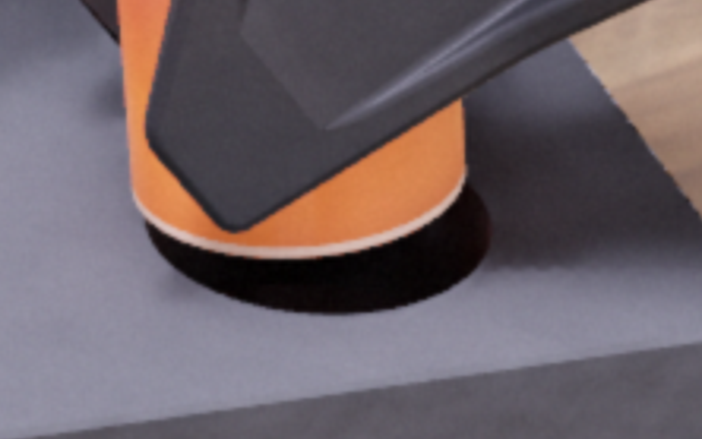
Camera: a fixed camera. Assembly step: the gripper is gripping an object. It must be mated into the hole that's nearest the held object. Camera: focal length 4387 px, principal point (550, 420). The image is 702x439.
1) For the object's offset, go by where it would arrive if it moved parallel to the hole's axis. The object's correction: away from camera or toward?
Toward the camera.
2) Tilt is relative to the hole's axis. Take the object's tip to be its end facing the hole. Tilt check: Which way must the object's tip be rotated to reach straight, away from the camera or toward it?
The tip must be rotated 3° away from the camera.
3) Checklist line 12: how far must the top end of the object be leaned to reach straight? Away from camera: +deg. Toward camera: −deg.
-3°
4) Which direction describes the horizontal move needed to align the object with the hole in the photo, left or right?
Right
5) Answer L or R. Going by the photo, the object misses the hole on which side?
L
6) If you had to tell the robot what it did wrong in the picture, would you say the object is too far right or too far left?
I'd say it's too far left.
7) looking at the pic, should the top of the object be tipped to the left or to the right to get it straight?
right
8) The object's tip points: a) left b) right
b
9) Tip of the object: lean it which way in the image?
Left
